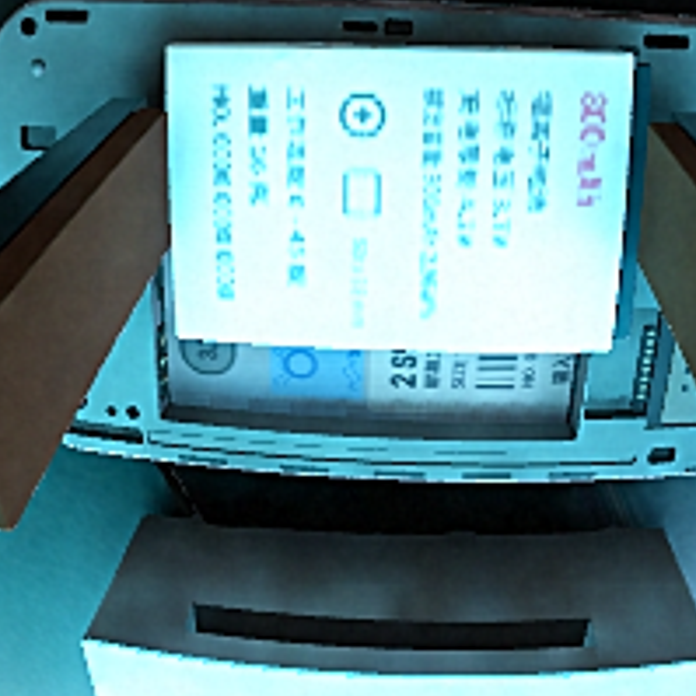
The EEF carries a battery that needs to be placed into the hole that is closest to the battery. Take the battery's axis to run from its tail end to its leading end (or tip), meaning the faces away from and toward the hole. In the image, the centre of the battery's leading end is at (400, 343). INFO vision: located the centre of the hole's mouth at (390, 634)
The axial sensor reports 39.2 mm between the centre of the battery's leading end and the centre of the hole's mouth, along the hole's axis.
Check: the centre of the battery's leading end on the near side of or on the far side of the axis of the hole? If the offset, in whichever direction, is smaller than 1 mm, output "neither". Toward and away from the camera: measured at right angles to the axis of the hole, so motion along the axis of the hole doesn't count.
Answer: Far side
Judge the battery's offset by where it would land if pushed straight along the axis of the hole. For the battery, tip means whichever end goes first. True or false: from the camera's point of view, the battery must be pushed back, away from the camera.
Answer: False
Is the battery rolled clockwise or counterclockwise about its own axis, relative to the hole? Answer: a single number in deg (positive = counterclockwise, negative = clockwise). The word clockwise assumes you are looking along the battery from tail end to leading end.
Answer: -1
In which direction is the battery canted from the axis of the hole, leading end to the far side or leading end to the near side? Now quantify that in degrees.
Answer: 1° to the near side
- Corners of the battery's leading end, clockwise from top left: (186, 324), (617, 335), (626, 351), (175, 338)
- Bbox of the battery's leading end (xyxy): [175, 324, 626, 351]
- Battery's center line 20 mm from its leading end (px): (404, 170)
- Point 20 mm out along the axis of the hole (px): (397, 517)
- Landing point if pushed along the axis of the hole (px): (389, 596)
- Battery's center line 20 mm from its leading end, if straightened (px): (407, 171)
